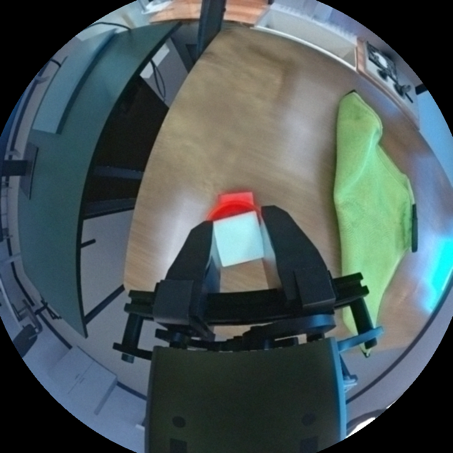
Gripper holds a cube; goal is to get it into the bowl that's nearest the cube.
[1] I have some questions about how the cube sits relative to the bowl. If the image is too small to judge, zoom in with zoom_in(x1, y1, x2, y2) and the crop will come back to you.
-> zoom_in(180, 180, 300, 300)
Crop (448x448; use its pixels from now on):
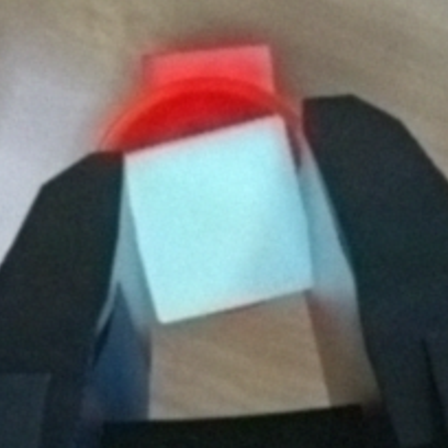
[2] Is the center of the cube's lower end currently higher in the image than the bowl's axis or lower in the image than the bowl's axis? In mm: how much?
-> Higher, 3.1 mm
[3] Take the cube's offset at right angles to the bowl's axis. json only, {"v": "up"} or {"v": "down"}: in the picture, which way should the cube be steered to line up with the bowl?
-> {"v": "down"}
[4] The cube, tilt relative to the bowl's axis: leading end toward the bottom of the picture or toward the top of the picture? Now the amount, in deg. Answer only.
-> Down, 7°
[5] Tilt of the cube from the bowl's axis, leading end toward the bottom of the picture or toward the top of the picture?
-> Down
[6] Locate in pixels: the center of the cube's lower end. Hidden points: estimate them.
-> (220, 202)
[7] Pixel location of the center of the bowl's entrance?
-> (209, 201)
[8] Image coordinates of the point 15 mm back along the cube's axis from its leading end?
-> (220, 215)
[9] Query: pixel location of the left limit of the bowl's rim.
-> (98, 199)
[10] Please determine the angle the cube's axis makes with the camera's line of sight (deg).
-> 7°
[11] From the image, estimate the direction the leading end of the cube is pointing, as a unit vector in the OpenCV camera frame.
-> [0.08, -0.08, 0.99]
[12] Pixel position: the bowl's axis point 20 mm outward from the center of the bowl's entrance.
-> (205, 232)
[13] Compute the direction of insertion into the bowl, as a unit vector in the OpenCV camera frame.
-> [0.08, -0.19, 0.98]
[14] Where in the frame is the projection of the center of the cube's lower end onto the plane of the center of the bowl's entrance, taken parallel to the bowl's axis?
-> (221, 186)
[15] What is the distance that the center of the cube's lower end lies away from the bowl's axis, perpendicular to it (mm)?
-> 3.8 mm
